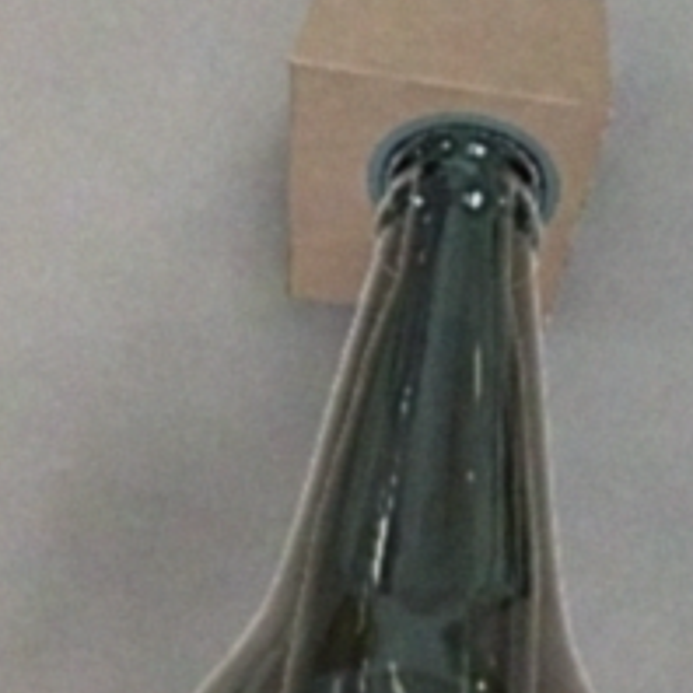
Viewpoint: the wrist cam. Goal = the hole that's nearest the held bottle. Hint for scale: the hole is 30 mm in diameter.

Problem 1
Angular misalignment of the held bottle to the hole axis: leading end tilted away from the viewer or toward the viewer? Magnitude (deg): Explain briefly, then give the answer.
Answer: Leading end at [464, 178]
50 mm back along its center line: [435, 455]
If it were straight, that would be at [434, 438]
The difference has a component of 18.0 px away from the viewer
At about 4.14 px/mm, that's 18.0 / 4.14 = 4.3 mm
Its rear end leans asin(4.3 / 50) = 5° that way, so its leading end points toward the viewer
Final answer: toward, 5°
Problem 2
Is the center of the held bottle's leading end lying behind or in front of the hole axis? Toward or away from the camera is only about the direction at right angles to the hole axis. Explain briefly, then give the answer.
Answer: Leading end at [464, 178], hole at [462, 188]
Gap along the axis ≈ 4.4 mm
Pushed straight in, it lands at [465, 161]
Its miss has a component of 27.5 px toward the viewer
Scale that way ≈ 4.19 px/mm
Offset = 27.5 / 4.19 = 6.6 mm
Final answer: in front
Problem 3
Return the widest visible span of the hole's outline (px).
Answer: 168 px
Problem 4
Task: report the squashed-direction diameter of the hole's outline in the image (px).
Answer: 121 px
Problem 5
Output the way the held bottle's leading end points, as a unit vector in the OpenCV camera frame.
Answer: [0.08, -0.72, 0.69]
